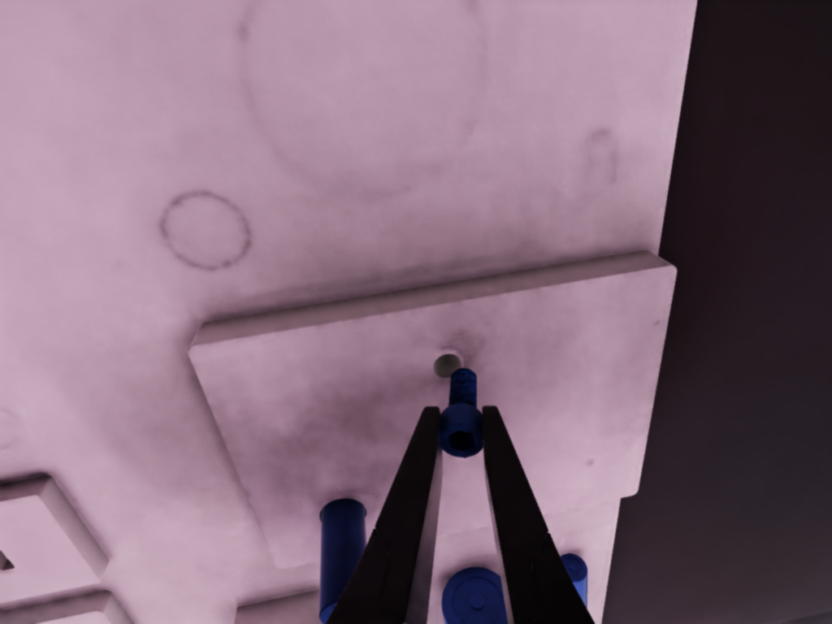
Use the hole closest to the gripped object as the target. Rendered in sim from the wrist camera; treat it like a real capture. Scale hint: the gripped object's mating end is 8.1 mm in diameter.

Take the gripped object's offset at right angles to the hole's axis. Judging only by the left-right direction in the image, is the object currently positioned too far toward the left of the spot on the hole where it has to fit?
No
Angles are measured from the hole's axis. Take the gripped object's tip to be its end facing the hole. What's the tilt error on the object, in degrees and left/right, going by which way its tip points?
14.5° right
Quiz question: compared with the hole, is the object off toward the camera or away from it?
Away from it
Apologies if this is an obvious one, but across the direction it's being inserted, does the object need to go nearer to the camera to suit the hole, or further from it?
nearer
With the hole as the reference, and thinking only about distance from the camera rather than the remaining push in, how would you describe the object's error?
Further from the camera than the target
